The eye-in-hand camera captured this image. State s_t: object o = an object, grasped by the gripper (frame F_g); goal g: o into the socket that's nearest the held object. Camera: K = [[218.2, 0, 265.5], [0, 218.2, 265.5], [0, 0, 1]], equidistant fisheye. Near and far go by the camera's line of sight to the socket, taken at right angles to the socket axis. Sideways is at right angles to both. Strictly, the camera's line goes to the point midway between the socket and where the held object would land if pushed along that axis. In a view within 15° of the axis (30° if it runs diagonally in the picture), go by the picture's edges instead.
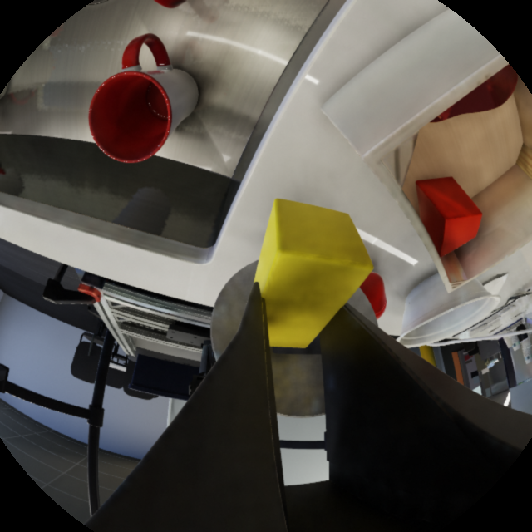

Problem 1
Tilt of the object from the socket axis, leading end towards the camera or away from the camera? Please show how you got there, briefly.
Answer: Leading end at (277, 321)
50 mm back along its center line: (310, 250)
If it were straight, that would be at (304, 261)
The difference has a component of 13.8 px away from the camera
At about 2.26 px/mm, that's 13.8 / 2.26 = 6.1 mm
Its tail end leans asin(6.1 / 50) = 7° that way, so its leading end points towards the camera
Answer: towards

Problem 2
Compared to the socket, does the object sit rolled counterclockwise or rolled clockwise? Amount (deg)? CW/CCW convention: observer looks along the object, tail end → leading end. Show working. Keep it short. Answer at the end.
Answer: Across its leading end, its midline runs from (249, 318) to (304, 323)
Matched to the socket, that would run from (249, 318) to (304, 323)
So it's rolled about 0°
Answer: 0°

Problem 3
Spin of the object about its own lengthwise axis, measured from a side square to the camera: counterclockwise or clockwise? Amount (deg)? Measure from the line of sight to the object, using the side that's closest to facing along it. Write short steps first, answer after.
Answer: Across its leading end, its midline runs from (249, 318) to (304, 323)
Square to the camera, that would run from (252, 308) to (302, 333)
So it's rolled about 24° counterclockwise
Answer: counterclockwise, 24°

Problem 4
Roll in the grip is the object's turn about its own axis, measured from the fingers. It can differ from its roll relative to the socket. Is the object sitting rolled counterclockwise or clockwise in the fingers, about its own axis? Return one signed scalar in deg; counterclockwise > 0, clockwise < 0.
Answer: 1

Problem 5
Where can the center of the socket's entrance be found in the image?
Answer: (303, 325)

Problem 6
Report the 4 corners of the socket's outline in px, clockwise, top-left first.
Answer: (273, 296), (328, 300), (334, 354), (272, 353)

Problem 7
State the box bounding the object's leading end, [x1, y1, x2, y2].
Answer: [247, 294, 306, 348]

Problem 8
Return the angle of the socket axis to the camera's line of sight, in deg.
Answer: 27°

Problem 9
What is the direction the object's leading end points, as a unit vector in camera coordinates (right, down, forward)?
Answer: [-0.19, 0.66, 0.72]

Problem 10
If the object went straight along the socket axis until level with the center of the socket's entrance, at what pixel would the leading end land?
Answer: (275, 324)

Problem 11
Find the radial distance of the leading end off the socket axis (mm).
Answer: 15.0 mm
